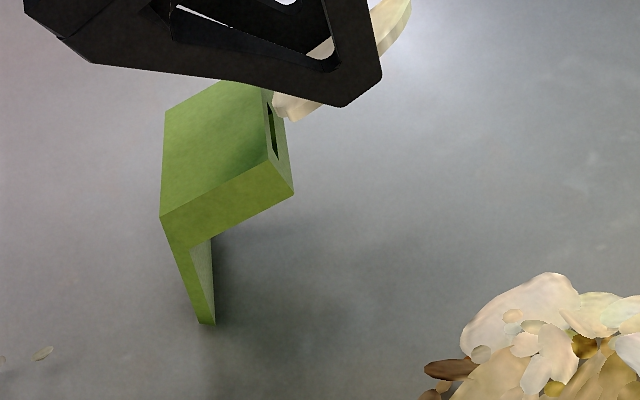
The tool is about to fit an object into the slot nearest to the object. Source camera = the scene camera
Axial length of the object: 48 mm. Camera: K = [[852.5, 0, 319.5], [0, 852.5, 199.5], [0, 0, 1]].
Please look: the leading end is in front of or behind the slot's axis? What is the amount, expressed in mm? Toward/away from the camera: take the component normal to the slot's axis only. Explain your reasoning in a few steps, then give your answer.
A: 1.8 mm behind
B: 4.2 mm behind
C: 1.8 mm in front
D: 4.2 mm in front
Leading end at (274, 110), slot at (272, 129)
Gap along the axis ≈ 2.0 mm
Pushed straight in, it lands at (268, 114)
Its miss has a component of 3.5 px away from the viewer
Scale that way ≈ 0.83 px/mm
Offset = 3.5 / 0.83 = 4.2 mm
Answer: B
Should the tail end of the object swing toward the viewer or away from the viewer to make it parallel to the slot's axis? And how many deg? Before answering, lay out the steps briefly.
If it were straight, the object would be seen about 77° from end-on
It's seen about 81° from end-on
Its tail end leans 81 - 77 = 4° away from the viewer, so its leading end points toward the viewer
Answer: toward, 4 degrees
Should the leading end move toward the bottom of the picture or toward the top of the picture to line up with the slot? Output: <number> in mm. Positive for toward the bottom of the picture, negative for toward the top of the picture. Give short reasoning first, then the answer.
Leading end at (274, 110), slot at (272, 129)
Gap along the axis ≈ 2.0 mm
Pushed straight in, it lands at (268, 114)
Its miss has a component of 15.4 px toward the top of the picture
Scale that way ≈ 3.66 px/mm
Offset = 15.4 / 3.66 = 4.2 mm
Answer: 4.2
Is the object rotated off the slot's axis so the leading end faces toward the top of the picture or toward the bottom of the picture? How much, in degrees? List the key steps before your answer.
Leading end at (274, 110)
30 mm back along its center line: (359, 41)
If it were straight, that would be at (370, 58)
The difference has a component of 20.6 px toward the top of the picture
At about 3.74 px/mm, that's 20.6 / 3.74 = 5.5 mm
Its tail end leans asin(5.5 / 30) = 11° that way, so its leading end points toward the bottom of the picture
Answer: down, 11 degrees
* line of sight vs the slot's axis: 77 degrees
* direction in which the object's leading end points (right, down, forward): [-0.78, 0.61, 0.17]
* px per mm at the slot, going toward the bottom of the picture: 3.7
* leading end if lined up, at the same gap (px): (278, 125)
